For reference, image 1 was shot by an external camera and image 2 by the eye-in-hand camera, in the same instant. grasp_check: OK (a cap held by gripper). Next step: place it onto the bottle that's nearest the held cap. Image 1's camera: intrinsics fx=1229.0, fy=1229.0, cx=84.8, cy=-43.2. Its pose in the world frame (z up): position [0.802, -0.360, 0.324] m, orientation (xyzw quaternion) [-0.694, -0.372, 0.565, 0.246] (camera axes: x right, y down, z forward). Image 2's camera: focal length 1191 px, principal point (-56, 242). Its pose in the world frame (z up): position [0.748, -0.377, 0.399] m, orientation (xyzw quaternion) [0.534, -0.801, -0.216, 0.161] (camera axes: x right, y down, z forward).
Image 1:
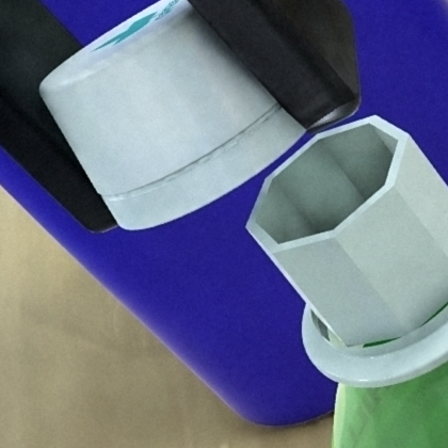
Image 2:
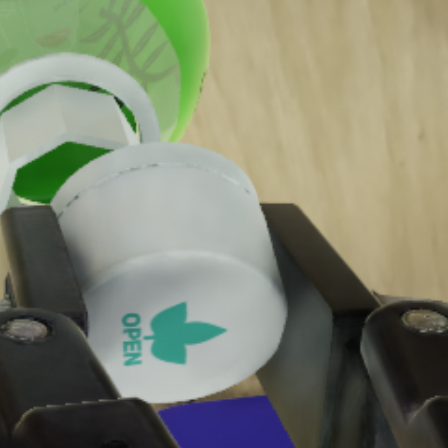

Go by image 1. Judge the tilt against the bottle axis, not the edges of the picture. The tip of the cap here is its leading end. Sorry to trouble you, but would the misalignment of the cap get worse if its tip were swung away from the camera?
No

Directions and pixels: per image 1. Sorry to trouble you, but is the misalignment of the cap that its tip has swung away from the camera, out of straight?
No

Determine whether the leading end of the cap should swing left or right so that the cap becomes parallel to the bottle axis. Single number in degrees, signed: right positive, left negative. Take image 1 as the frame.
7

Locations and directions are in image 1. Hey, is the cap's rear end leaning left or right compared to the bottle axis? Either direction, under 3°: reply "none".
Right
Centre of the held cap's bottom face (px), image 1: (218, 165)
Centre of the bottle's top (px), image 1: (325, 181)
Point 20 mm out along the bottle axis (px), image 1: (237, 66)
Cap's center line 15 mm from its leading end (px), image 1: (157, 65)
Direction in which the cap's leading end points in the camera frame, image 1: [0.52, 0.85, 0.03]
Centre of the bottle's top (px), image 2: (75, 206)
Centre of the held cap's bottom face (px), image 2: (150, 222)
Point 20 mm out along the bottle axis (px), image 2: (93, 279)
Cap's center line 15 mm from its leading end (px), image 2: (165, 302)
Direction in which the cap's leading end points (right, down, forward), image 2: [-0.01, -0.71, 0.70]
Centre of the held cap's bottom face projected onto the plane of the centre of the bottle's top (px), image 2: (137, 186)
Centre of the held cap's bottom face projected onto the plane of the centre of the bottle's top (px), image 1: (265, 223)

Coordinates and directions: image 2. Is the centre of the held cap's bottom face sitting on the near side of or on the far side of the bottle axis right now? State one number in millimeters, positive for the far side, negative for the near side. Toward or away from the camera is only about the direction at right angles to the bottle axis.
-0.2
